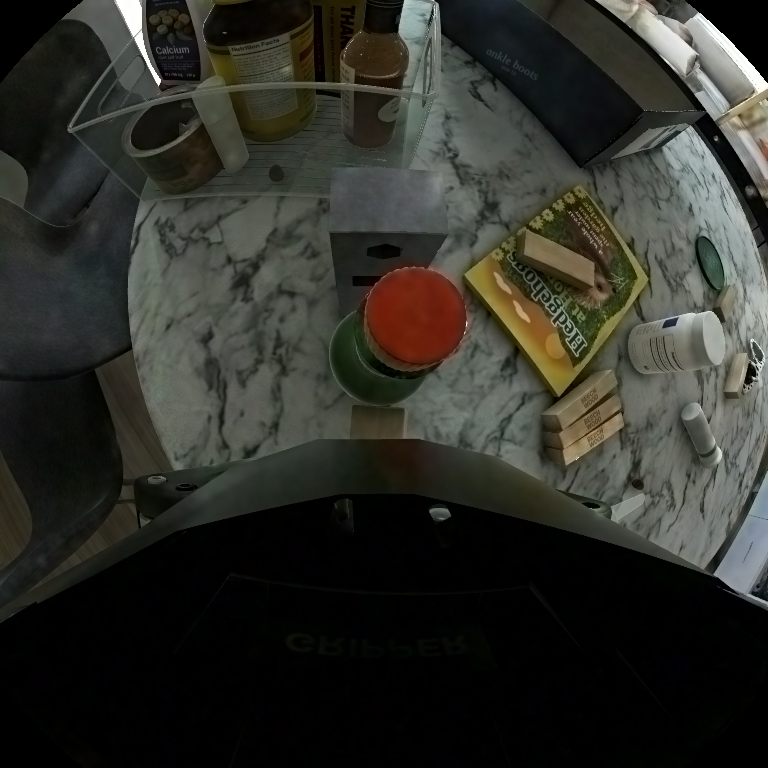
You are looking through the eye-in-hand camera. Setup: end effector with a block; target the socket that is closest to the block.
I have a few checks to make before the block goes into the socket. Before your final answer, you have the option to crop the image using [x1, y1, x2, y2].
[230, 230, 500, 500]
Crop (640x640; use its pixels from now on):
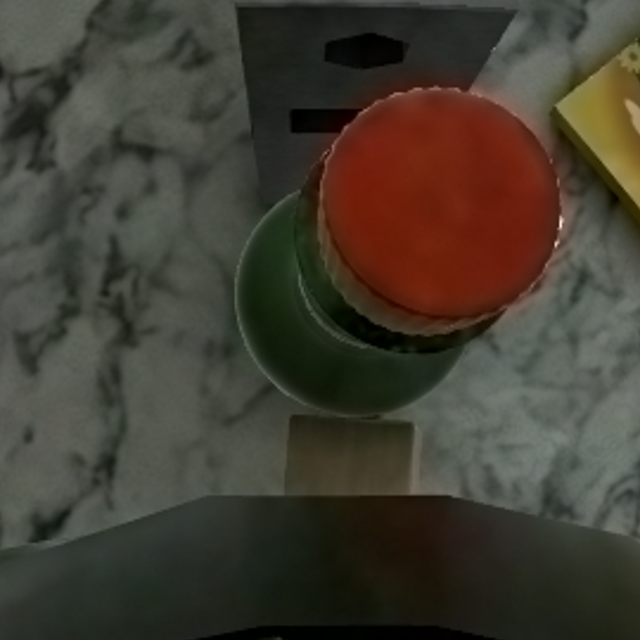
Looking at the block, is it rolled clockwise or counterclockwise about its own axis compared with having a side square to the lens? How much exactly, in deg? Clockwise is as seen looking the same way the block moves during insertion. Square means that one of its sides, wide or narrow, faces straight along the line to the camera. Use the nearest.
counterclockwise, 10°
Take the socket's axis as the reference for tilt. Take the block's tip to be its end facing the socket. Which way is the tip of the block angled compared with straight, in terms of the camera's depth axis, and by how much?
Away from the camera, 10°
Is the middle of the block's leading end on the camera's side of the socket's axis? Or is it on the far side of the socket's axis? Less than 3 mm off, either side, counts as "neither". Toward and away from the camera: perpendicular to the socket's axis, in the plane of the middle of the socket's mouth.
camera's side
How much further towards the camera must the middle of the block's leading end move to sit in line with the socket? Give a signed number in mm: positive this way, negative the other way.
-4.6
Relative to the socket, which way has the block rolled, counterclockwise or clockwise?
counterclockwise
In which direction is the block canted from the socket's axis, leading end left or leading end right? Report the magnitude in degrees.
right, 6°
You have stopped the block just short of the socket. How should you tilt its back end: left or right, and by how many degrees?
Right, 6°
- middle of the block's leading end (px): (357, 422)
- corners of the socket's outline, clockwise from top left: (290, 109), (413, 109), (402, 133), (289, 133)
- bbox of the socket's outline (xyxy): [289, 109, 413, 133]
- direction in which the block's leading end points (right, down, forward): [0.08, -0.98, 0.21]
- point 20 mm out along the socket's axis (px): (351, 209)
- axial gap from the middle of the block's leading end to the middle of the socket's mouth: 65.3 mm
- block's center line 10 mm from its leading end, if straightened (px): (359, 471)
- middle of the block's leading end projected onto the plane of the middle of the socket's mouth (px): (350, 114)
